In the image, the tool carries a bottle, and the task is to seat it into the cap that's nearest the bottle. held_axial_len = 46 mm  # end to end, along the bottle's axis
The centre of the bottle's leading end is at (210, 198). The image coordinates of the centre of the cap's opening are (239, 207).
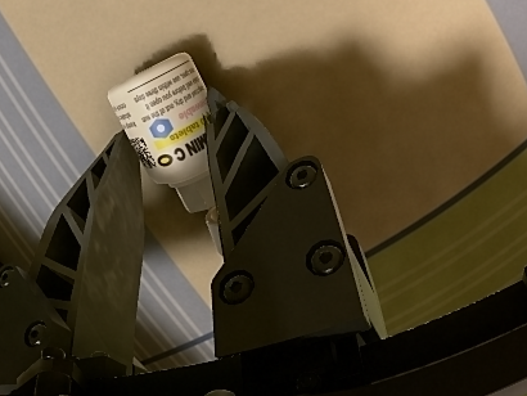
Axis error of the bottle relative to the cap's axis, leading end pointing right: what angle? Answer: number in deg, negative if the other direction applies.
8
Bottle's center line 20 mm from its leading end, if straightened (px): (190, 140)
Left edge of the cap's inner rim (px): (210, 216)
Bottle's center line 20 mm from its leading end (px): (182, 143)
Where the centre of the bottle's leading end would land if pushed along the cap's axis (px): (215, 213)
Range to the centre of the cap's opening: 14.9 cm
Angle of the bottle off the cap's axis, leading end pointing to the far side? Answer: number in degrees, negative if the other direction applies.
-1
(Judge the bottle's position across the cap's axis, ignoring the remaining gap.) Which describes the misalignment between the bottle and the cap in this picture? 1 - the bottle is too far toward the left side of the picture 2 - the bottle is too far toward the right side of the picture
1
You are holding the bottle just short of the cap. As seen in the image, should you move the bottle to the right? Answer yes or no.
Yes
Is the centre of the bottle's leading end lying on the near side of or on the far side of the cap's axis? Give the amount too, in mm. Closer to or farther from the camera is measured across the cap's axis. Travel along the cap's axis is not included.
1 mm to the far side
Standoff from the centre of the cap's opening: 6 mm
